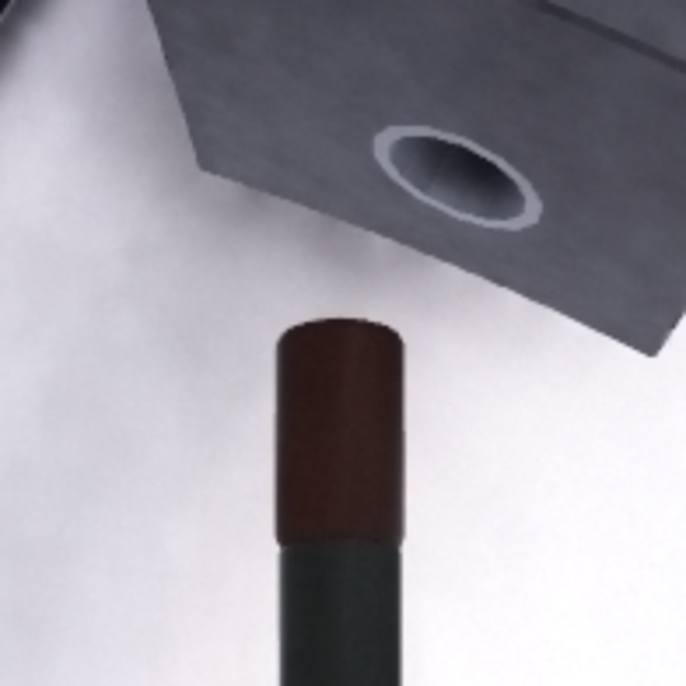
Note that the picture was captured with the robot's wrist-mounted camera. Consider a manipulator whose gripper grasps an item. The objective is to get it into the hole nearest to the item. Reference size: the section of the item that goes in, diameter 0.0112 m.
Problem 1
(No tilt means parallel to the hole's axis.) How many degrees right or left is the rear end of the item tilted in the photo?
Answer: 25° right.

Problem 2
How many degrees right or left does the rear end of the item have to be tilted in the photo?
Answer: 25° left.

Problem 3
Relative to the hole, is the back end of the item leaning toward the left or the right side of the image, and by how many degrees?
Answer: Toward the right side, 25 degrees

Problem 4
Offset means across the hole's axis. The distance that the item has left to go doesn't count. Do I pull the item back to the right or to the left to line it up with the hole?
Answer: right

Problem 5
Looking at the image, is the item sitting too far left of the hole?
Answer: Yes
